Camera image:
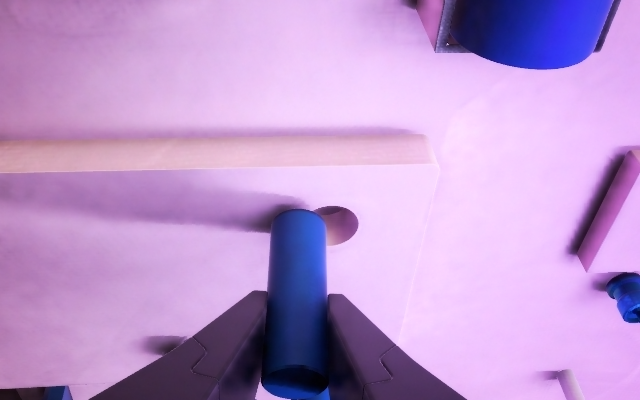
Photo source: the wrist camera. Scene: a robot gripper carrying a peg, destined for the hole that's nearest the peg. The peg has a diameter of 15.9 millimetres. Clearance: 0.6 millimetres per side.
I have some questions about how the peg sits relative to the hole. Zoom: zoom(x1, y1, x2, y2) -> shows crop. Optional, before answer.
zoom(170, 100, 470, 400)
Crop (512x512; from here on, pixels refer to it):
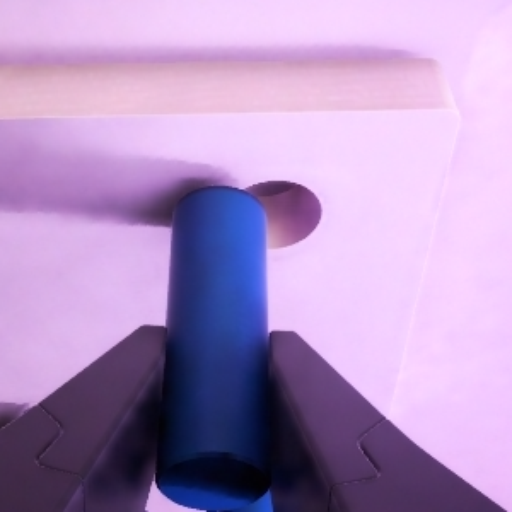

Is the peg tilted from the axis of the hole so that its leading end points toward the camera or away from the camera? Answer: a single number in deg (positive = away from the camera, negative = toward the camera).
-1

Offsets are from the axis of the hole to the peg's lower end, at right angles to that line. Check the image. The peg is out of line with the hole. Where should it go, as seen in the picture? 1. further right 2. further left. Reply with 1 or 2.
1

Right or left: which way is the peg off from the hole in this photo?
It's off to the left.

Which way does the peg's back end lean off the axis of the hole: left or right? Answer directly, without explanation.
left

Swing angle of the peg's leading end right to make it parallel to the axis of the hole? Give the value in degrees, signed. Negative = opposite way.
-5

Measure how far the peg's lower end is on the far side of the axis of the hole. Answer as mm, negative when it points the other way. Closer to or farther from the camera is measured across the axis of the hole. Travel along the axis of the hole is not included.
-5.4

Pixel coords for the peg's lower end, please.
(219, 216)

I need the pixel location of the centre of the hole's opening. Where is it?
(272, 216)

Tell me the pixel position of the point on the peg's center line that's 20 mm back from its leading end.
(217, 310)

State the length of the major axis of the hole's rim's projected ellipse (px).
98

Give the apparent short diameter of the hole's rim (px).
67

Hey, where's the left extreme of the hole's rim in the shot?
(223, 222)

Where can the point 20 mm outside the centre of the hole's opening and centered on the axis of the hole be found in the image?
(284, 305)

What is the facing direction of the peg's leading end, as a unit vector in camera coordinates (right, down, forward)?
[-0.01, -0.71, 0.71]

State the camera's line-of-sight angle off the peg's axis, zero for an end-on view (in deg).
47

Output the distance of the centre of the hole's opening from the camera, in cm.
18.3 cm

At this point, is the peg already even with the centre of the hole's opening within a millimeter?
no

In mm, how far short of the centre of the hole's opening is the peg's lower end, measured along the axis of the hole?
3.6 mm

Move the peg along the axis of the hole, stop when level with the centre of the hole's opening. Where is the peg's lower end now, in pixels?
(218, 201)

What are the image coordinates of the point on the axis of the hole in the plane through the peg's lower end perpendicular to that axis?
(274, 231)

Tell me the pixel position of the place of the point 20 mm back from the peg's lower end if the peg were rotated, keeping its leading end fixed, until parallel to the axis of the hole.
(227, 308)
